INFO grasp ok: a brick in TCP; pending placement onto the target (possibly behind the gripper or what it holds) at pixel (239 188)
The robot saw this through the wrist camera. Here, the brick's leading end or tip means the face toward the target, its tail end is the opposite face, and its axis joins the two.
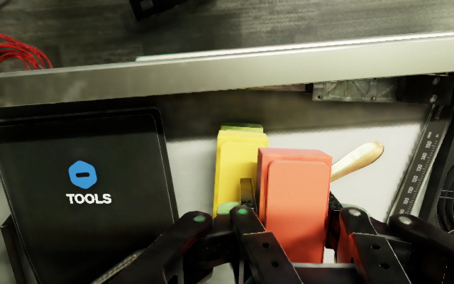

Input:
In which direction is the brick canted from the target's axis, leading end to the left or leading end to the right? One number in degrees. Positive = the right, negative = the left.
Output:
-2.1

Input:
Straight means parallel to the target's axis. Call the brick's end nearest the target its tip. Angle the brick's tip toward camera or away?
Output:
toward

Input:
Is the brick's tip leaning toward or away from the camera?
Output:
It's leaning away from the camera.

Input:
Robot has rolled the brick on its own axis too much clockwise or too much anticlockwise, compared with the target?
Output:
anticlockwise

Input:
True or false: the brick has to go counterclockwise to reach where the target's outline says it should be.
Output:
False.

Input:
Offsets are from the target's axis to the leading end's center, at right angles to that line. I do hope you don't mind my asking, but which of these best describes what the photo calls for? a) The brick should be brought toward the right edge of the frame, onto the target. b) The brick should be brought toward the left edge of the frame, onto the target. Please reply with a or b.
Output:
b

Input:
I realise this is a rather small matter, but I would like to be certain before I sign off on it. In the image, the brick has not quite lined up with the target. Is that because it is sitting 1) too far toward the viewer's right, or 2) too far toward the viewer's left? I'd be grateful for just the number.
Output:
1
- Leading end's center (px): [284, 207]
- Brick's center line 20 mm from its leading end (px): [292, 223]
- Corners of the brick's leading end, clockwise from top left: [257, 147], [319, 149], [310, 263], [251, 261]
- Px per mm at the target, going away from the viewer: 1.5
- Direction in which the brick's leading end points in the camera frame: [0.01, -0.14, 0.99]
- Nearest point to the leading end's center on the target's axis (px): [239, 207]
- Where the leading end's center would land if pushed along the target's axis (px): [277, 188]
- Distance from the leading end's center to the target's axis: 23.9 mm
